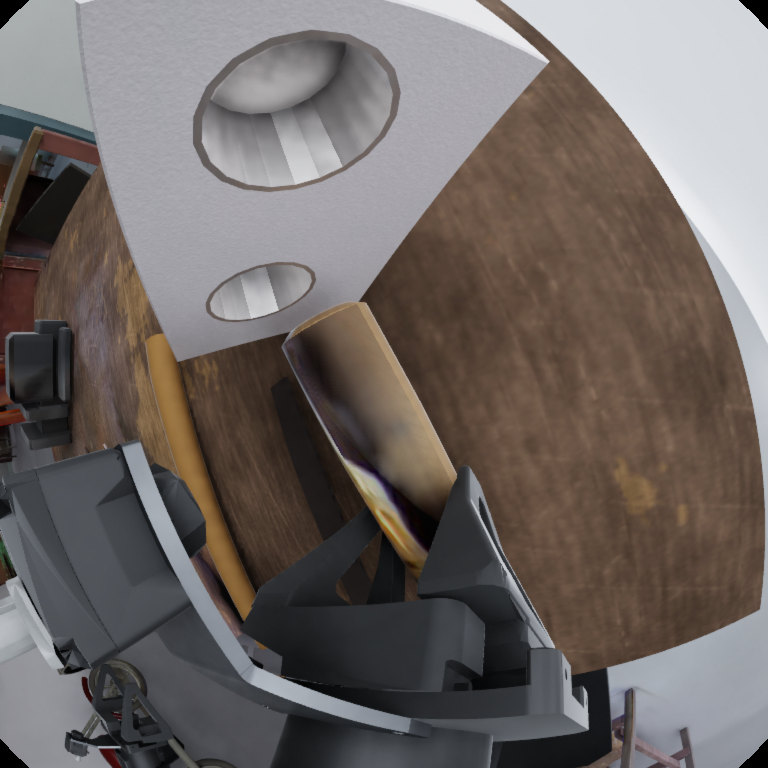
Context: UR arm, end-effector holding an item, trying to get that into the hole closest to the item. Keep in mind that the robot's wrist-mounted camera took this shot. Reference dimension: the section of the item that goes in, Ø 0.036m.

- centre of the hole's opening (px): [261, 295]
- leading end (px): [320, 318]
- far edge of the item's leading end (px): [318, 324]
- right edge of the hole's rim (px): [311, 278]
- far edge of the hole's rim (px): [270, 313]
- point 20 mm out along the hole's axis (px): [275, 341]
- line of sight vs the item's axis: 82.4 degrees
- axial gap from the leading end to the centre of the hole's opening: 18 mm
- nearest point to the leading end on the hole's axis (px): [273, 337]
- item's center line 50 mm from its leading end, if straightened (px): [367, 448]
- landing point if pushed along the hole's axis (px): [305, 276]
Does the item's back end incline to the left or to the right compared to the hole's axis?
right
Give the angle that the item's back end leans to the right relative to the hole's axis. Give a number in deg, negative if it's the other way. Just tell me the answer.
9.1
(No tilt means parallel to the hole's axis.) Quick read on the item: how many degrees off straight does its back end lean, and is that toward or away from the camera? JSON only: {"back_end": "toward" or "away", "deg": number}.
{"back_end": "away", "deg": 11.5}
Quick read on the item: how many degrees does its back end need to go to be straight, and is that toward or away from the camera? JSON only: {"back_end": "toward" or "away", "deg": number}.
{"back_end": "toward", "deg": 11.5}
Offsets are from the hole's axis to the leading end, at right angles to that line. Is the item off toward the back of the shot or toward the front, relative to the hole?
Toward the front
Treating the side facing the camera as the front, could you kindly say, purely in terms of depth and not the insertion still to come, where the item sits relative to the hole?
In front of it
